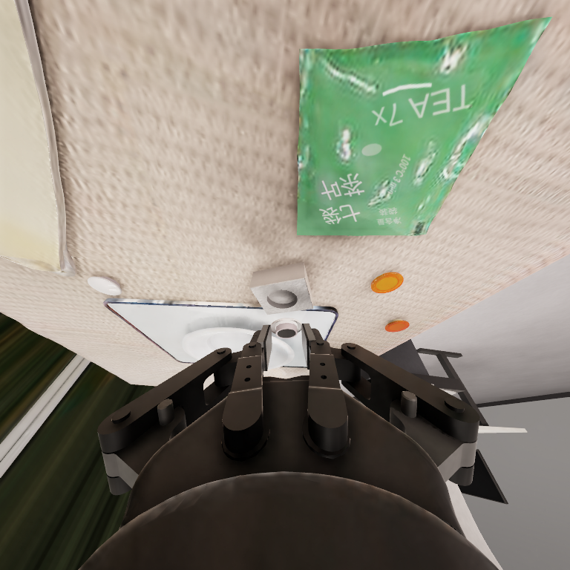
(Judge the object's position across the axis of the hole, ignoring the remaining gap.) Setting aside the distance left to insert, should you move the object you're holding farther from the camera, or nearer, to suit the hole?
Nearer

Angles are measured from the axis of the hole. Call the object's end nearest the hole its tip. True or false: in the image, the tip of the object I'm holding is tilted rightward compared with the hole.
False

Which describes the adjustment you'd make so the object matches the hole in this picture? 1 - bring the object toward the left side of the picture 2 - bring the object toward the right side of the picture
1

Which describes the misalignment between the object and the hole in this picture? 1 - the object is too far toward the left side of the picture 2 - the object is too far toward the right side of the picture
2
